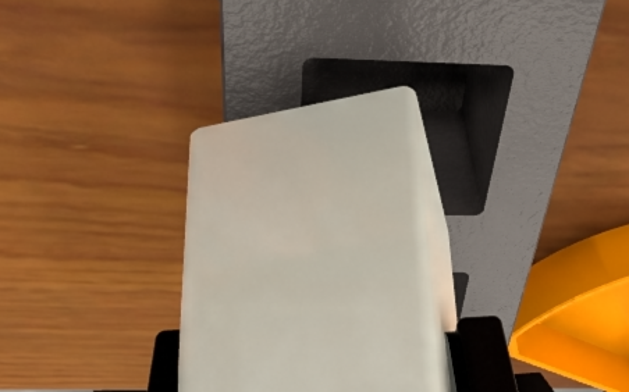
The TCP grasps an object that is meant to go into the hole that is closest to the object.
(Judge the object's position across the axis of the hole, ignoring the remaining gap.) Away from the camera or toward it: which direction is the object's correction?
Away from the camera.

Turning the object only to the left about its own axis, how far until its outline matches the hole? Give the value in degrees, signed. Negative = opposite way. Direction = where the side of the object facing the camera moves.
-16.7

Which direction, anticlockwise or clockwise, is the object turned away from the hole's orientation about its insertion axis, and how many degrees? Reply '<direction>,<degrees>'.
anticlockwise,16.7

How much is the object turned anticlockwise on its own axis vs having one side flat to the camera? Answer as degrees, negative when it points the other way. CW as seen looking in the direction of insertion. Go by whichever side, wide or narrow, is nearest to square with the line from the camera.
+12.9

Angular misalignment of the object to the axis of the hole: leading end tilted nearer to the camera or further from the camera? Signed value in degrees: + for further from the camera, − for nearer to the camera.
-0.8

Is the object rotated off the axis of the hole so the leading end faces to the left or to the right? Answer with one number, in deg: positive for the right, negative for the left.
-0.4

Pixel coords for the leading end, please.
(328,184)

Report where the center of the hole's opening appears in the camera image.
(400,143)

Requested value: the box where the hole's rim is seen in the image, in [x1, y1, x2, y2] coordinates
[297, 57, 515, 215]

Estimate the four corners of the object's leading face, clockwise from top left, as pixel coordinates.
(187,126), (413,80), (449,234), (256,272)

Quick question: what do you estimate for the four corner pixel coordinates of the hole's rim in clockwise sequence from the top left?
(302,57), (515,65), (482,215), (297,213)

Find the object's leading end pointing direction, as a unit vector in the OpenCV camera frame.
[-0.10, -0.63, 0.77]

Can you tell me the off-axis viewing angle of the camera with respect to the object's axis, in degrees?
43.7

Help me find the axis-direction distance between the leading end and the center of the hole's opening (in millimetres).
12.7

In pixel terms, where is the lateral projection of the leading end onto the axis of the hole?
(406,192)

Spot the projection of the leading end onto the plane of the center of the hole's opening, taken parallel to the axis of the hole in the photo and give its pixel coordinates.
(327,135)
